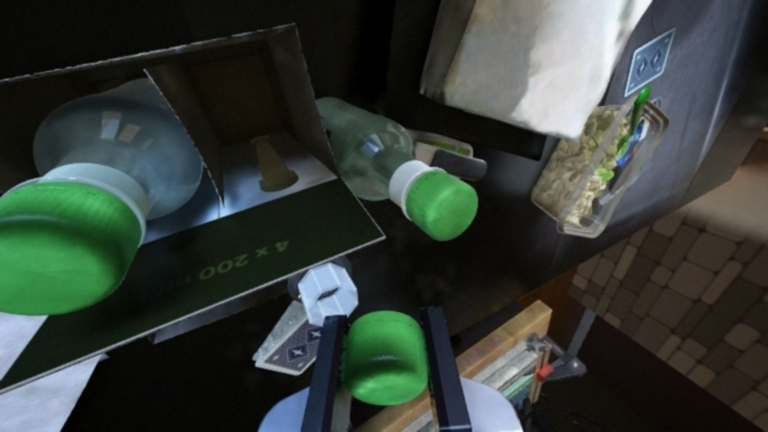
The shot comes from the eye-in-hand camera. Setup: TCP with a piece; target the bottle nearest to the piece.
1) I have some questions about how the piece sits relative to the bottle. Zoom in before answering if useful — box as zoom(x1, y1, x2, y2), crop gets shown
zoom(230, 202, 460, 432)
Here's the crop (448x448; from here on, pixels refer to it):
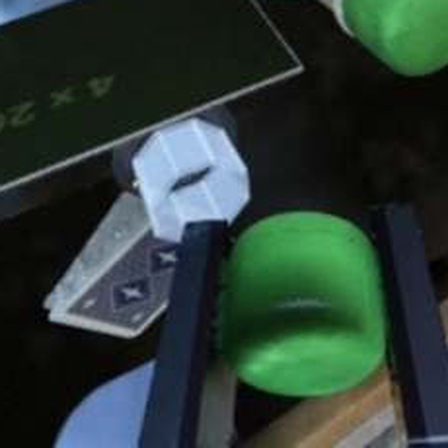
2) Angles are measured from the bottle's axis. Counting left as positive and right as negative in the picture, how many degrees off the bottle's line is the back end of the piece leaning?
25°
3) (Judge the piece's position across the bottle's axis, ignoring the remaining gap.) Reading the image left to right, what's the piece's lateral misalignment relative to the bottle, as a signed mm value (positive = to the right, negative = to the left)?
+11.2 mm
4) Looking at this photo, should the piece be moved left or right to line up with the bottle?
It should be moved left.
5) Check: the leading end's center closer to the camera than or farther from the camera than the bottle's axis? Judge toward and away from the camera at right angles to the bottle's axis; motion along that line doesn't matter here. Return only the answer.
farther
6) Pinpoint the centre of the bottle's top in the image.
(202, 202)
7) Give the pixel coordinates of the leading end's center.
(302, 260)
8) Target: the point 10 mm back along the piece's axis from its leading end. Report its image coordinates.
(303, 314)
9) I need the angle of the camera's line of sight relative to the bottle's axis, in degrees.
49
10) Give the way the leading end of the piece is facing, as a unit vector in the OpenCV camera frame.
[-0.01, -0.51, 0.86]
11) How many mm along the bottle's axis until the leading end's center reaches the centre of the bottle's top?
16.8 mm
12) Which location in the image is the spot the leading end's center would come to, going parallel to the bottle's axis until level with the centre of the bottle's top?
(264, 195)
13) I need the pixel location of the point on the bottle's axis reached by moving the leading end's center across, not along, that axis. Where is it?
(234, 274)
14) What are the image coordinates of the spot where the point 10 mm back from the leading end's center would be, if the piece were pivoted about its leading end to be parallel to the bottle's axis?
(330, 307)
